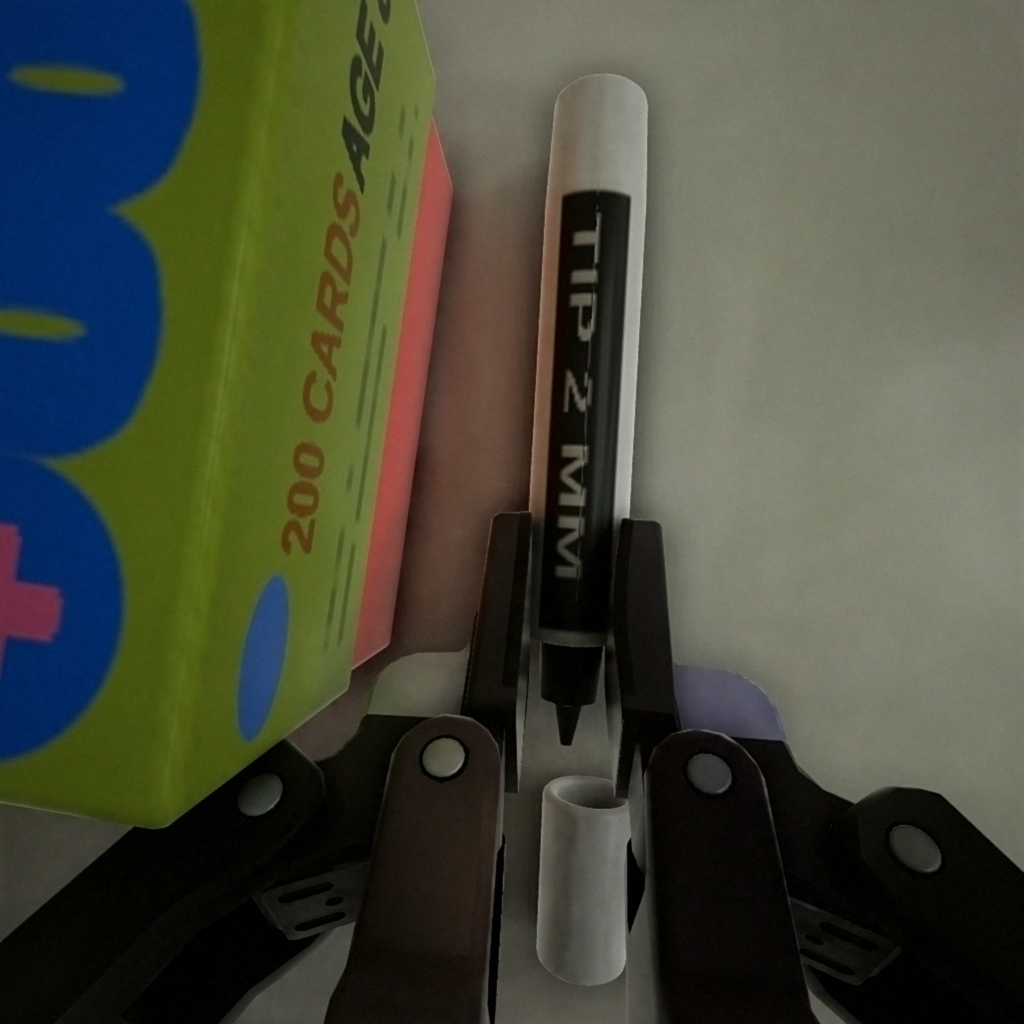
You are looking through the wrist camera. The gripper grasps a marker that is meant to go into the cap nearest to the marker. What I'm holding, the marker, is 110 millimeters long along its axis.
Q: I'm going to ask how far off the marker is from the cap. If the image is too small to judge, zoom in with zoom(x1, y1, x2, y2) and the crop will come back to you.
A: zoom(390, 560, 760, 930)
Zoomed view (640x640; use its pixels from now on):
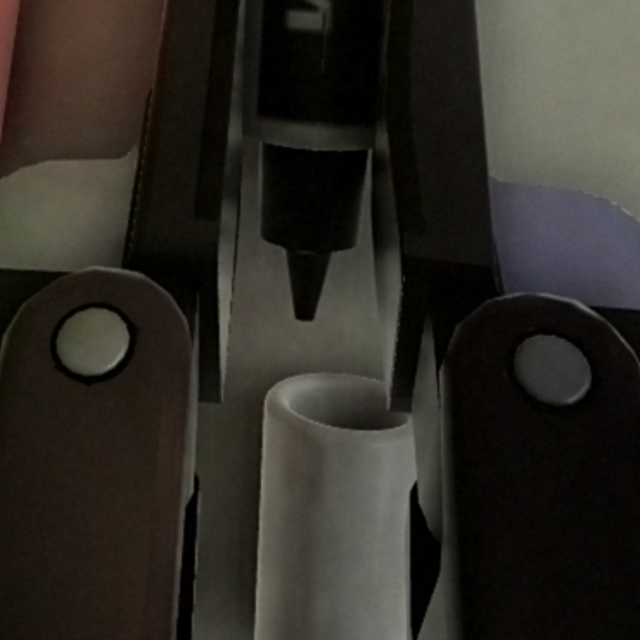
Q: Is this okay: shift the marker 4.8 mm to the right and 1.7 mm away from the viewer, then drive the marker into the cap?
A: Not yet. Tilt the marker's back end 2 degrees away from the viewer, pivoting on its leading end. Then make that move, and guide it straight in.
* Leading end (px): [304, 317]
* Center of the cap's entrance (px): [348, 401]
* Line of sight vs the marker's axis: 71 degrees
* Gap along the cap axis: 8.2 mm
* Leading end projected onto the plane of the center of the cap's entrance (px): [298, 401]
